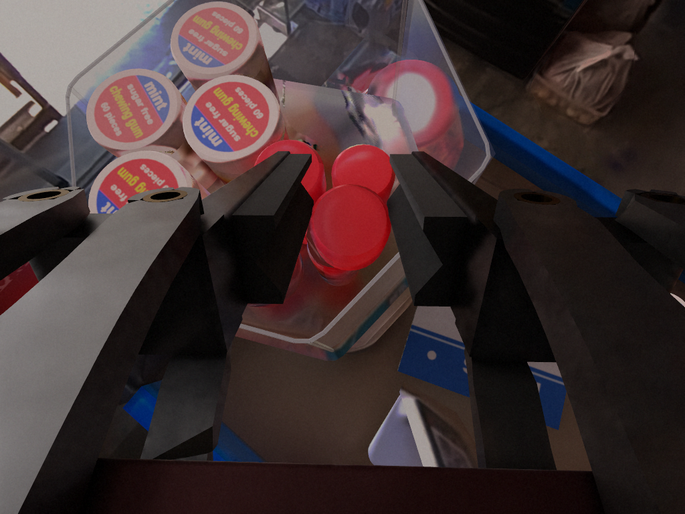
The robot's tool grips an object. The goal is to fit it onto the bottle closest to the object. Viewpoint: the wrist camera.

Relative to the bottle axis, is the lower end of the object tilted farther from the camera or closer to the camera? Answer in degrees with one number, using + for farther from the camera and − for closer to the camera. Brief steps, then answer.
If it were straight, the object would be seen about 15° from end-on
It's seen about 15° from end-on
Its top leans 15 - 15 = 0°
=> 0
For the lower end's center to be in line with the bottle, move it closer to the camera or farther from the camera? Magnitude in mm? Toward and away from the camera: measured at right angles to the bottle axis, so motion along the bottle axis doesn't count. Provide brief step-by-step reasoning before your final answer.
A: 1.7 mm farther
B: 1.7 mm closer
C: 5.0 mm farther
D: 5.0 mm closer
Lower end at (349, 235), bottle at (333, 230)
Gap along the axis ≈ 8.6 mm
Pushed straight on, it lands at (349, 240)
Its miss has a component of 11.2 px closer to the camera
Scale that way ≈ 2.26 px/mm
Offset = 11.2 / 2.26 = 5.0 mm
=> C
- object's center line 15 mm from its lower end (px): (350, 223)
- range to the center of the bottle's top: 14.1 cm
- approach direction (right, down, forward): [0.01, 0.20, 0.98]
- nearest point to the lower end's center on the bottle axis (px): (332, 224)
